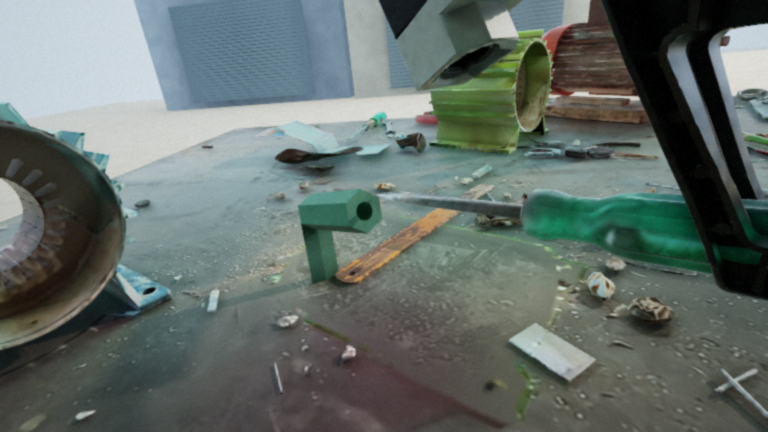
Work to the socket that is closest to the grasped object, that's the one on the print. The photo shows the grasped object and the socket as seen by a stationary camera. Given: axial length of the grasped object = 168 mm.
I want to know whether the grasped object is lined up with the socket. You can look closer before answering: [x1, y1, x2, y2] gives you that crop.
[330, 130, 430, 230]
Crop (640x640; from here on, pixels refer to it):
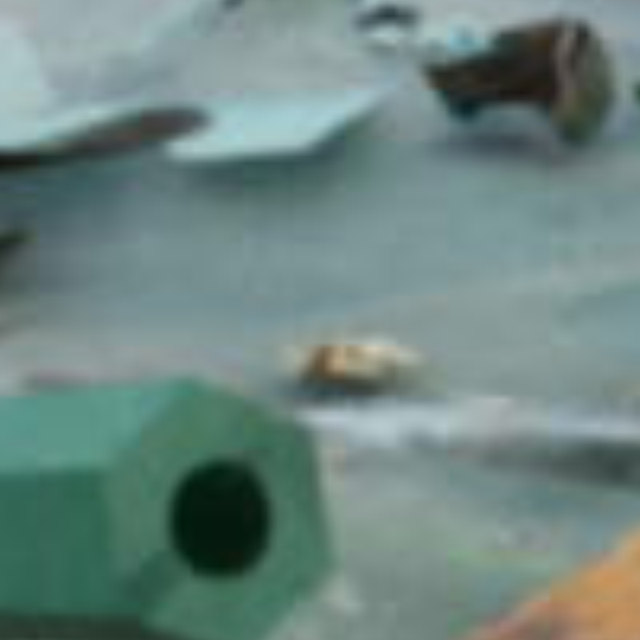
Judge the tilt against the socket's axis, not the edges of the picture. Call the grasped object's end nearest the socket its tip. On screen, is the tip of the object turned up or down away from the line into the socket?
up
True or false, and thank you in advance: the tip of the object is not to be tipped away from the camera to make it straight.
False
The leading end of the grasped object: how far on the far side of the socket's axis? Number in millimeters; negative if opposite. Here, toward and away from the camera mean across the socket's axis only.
7.3
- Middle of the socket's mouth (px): [221, 520]
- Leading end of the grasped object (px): [310, 412]
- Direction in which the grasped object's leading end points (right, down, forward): [-0.67, -0.12, 0.73]
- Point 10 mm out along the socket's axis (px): [289, 519]
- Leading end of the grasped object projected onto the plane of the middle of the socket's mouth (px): [294, 413]
